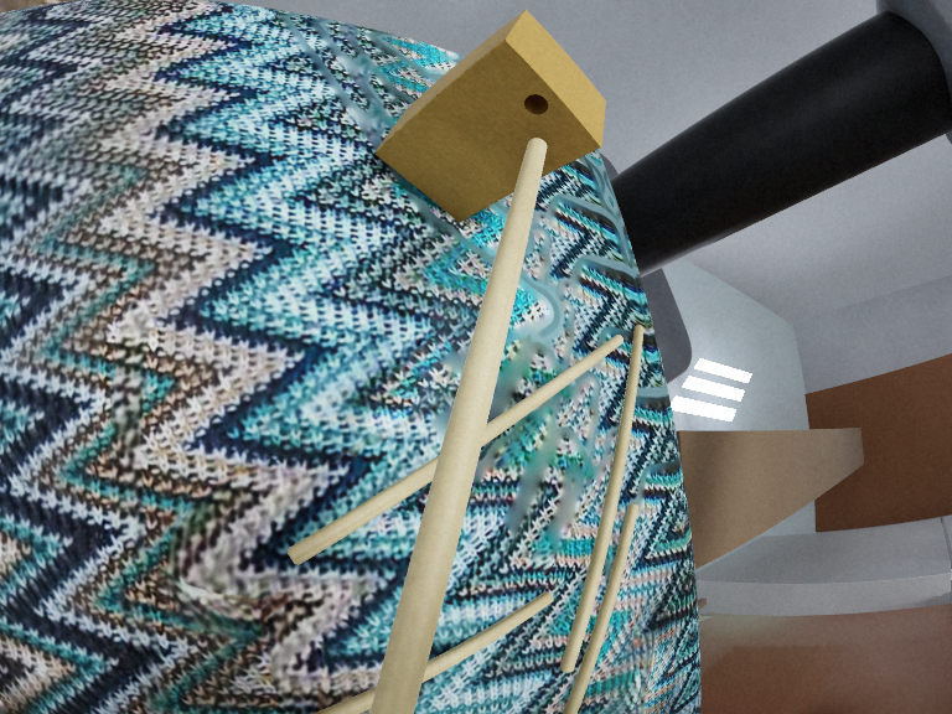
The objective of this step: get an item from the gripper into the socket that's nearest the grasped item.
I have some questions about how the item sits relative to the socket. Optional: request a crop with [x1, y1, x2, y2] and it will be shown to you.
[480, 80, 630, 230]
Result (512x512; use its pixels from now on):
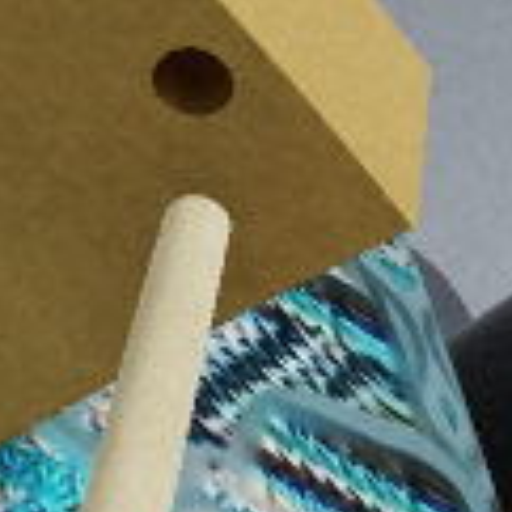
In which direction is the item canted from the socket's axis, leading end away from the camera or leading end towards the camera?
away
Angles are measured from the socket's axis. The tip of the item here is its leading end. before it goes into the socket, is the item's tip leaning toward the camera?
no
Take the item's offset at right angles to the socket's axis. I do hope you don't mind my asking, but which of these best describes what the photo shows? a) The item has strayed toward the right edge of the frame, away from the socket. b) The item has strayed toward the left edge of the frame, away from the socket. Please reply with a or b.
a
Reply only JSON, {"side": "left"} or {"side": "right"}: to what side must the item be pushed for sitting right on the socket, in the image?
{"side": "left"}
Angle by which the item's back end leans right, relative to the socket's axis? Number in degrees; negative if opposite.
1
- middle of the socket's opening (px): (192, 82)
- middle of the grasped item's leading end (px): (198, 218)
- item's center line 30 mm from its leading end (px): (148, 417)
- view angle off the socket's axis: 30°
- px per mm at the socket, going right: 9.8
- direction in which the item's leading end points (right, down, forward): [0.23, -0.85, 0.47]
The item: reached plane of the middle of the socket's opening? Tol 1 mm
no
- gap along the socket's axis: 24 mm
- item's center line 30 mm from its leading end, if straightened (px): (135, 429)
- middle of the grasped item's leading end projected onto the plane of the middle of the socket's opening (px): (235, 94)
